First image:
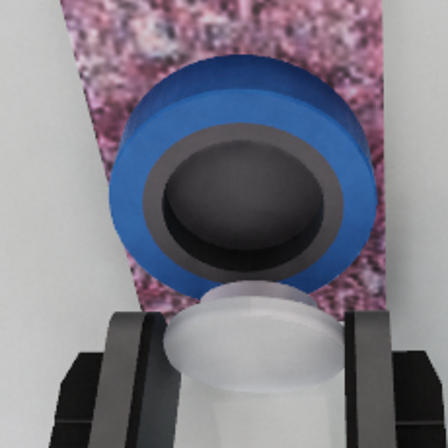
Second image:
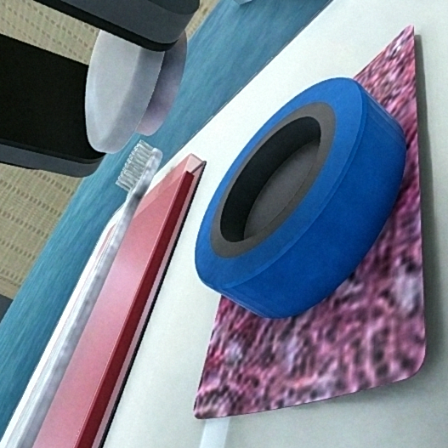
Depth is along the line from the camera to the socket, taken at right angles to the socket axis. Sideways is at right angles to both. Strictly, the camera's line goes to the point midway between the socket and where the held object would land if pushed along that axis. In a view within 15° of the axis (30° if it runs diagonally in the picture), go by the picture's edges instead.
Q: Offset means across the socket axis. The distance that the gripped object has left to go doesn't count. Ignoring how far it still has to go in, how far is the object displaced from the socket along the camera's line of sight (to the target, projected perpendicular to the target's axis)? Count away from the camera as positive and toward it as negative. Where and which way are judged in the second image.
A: -2.1 mm
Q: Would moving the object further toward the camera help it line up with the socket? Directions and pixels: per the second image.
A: No
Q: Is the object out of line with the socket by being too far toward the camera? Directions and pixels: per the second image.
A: Yes
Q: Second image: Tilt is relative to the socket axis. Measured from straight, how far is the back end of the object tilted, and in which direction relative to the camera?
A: 13°, toward the camera
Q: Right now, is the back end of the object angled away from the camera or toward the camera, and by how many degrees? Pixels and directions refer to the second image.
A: Toward the camera, 13 degrees
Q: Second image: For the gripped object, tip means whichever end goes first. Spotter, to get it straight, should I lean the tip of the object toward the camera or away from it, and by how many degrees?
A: Toward the camera, 13°
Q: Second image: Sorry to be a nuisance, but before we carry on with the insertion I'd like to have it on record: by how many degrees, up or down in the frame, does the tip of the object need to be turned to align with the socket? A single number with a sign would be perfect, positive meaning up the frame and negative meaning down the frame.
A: -15°
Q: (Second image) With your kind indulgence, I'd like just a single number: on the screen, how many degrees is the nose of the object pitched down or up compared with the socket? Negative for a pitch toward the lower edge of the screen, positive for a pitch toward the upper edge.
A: +15°
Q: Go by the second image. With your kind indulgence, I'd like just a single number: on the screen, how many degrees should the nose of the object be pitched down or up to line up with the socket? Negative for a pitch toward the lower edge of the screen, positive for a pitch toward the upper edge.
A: -15°
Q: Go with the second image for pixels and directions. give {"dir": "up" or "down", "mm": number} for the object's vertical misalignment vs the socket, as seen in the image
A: {"dir": "up", "mm": 2.4}
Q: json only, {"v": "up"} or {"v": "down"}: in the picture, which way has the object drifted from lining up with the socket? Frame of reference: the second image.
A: {"v": "up"}
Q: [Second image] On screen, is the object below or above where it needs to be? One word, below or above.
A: above
